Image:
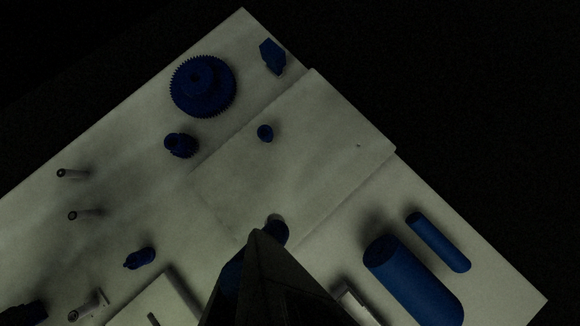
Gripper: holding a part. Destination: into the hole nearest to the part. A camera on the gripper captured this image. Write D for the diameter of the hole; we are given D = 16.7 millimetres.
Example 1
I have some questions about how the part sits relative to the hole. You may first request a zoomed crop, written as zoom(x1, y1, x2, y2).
zoom(230, 170, 330, 270)
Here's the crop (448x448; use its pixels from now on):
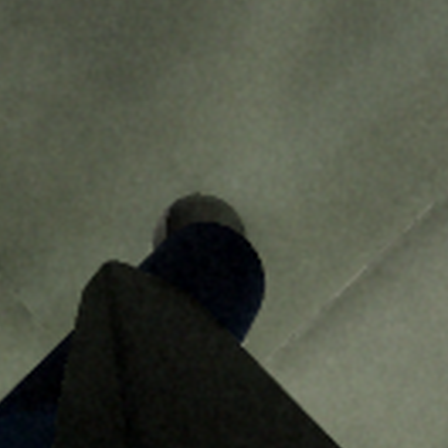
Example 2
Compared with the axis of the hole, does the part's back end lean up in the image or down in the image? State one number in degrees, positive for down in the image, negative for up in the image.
+8
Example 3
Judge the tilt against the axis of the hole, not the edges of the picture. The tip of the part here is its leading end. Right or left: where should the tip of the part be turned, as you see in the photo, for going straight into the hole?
left
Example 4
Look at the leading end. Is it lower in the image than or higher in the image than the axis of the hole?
higher
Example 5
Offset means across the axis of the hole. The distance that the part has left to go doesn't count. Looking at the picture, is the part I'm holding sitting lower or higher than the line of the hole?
higher
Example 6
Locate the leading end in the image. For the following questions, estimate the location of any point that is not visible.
(208, 278)
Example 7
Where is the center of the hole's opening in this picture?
(199, 241)
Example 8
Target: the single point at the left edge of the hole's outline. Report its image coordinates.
(153, 240)
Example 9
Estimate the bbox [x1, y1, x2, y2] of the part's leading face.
[153, 220, 265, 336]
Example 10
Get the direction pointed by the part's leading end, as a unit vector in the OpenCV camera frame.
[0.20, 0.01, 0.98]
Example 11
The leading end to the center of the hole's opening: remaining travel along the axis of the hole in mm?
Hard to tell when looking along the axis: roughly 27 to 43 mm. A look from the side would settle it.
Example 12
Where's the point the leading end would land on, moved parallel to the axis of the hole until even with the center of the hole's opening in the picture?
(230, 233)
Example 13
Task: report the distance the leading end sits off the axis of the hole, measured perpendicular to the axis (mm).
5.7 mm
